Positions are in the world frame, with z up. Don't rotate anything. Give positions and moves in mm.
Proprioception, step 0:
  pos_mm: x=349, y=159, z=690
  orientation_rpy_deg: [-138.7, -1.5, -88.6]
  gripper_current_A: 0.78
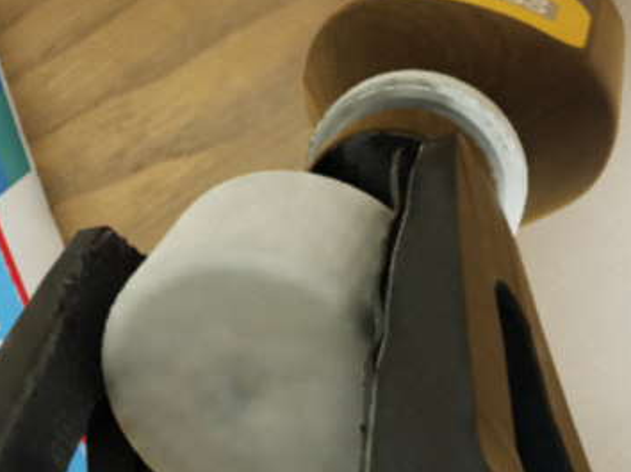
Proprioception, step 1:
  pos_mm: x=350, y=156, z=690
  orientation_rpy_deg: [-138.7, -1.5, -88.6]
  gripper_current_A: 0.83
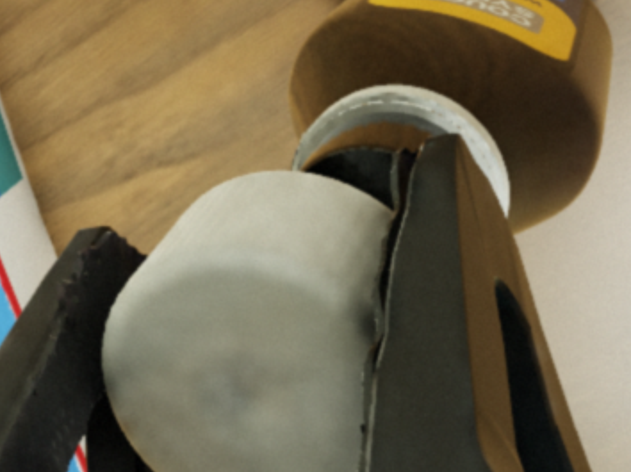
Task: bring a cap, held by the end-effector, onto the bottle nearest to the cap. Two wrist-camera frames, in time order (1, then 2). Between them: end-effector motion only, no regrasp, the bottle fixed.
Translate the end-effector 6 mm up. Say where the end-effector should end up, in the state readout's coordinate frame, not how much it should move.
x=350, y=156, z=696

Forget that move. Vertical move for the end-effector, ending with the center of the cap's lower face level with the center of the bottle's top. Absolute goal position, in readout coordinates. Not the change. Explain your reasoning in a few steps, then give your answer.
Now at x=350, y=156, z=690
Move by x=0, y=0, z=-32
x: 350 + 0 = 350
y: 156 + 0 = 156
z: 690 - 32 = 658
Answer: x=350, y=156, z=658

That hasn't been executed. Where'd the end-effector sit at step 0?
x=349, y=159, z=690

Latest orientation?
[-138.7, -1.5, -88.6]

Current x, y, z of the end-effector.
x=350, y=156, z=690
